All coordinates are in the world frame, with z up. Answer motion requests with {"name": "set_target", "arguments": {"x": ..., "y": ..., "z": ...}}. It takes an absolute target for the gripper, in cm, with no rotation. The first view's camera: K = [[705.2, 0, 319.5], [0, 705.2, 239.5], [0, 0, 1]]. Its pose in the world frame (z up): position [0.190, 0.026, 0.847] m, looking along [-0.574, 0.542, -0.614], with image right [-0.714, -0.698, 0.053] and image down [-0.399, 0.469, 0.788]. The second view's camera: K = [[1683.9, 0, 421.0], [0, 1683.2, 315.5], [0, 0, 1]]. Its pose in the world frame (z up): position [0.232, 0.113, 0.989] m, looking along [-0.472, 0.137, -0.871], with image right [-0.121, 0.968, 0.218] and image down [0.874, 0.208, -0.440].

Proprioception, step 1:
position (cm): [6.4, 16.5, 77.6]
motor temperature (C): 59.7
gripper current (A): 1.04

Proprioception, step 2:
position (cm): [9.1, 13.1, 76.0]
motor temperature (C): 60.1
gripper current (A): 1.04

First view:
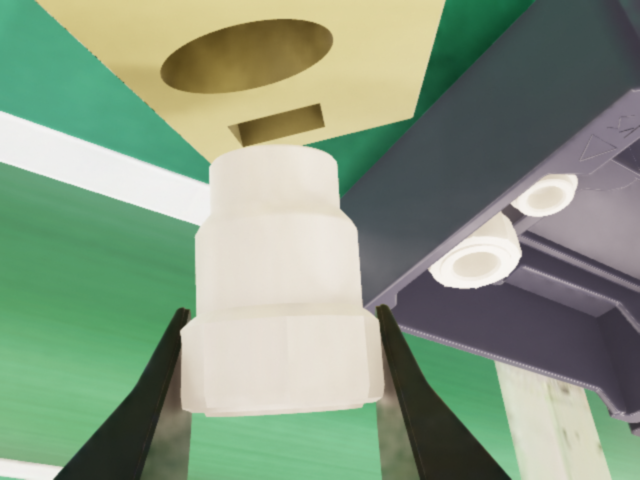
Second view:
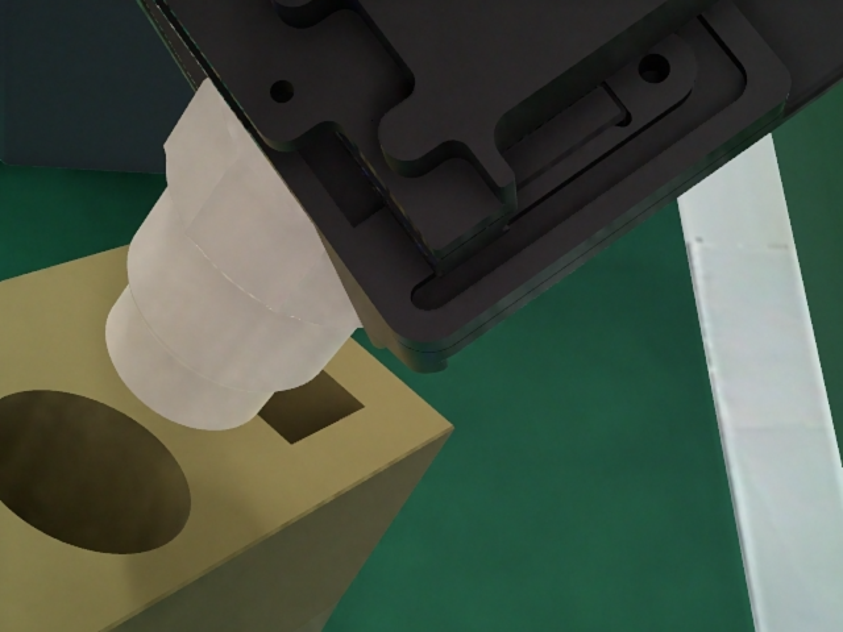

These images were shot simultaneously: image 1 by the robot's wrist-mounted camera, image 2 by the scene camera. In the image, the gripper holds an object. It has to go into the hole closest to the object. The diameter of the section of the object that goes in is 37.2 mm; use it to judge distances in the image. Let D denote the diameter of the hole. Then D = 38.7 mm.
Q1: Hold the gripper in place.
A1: {"name": "set_target", "arguments": {"x": 9.1, "y": 13.1, "z": 76.0}}
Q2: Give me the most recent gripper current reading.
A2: 1.04 A
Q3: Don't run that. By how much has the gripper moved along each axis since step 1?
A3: [2.7, -3.4, -1.6]
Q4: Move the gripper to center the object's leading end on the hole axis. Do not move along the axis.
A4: {"name": "set_target", "arguments": {"x": 9.9, "y": 12.3, "z": 76.7}}
